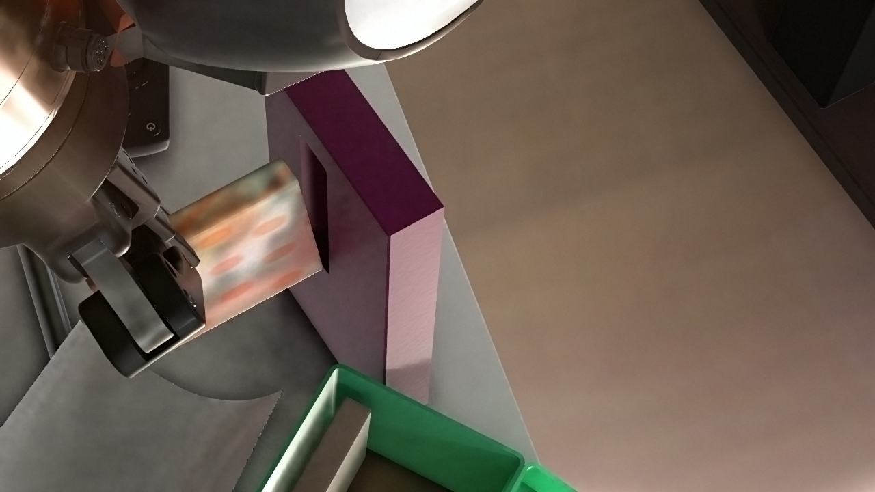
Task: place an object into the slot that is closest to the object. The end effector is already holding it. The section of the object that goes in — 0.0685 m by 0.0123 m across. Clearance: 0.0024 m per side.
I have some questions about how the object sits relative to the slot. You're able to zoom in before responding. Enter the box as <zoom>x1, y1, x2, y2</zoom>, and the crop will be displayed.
<zoom>180, 70, 460, 350</zoom>
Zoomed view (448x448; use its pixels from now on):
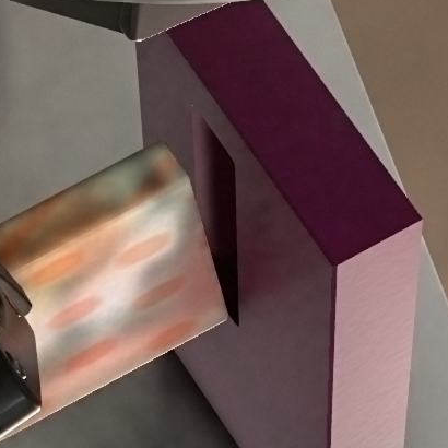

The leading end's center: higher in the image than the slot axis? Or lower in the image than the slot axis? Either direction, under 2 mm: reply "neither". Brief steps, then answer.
Leading end at (198, 231), slot at (216, 220)
Gap along the axis ≈ 4.6 mm
Pushed straight in, it lands at (217, 221)
Its miss has a component of 1.1 px down in the image
Scale that way ≈ 4.68 px/mm
Offset = 1.1 / 4.68 = 0.2 mm
So: neither

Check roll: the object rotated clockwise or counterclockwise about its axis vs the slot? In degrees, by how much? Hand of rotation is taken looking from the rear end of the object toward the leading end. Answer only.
1 degree counterclockwise

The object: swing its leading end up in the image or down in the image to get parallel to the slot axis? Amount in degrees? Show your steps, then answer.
Leading end at (198, 231)
30 mm back along its center line: (75, 300)
If it were straight, that would be at (75, 296)
The difference has a component of 3.7 px down in the image
At about 4.74 px/mm, that's 3.7 / 4.74 = 0.8 mm
Its rear end leans asin(0.8 / 30) = 2° that way, so its leading end points up in the image
So: 2 degrees down

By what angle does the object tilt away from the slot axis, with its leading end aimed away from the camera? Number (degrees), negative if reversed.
-7

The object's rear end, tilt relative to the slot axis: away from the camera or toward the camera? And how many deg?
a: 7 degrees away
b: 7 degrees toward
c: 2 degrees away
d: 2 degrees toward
a
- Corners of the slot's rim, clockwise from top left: (191, 101), (235, 162), (239, 329), (199, 272)
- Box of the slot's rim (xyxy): [191, 101, 239, 329]
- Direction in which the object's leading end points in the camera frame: [0.85, -0.49, 0.17]
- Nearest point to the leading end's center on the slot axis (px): (197, 230)
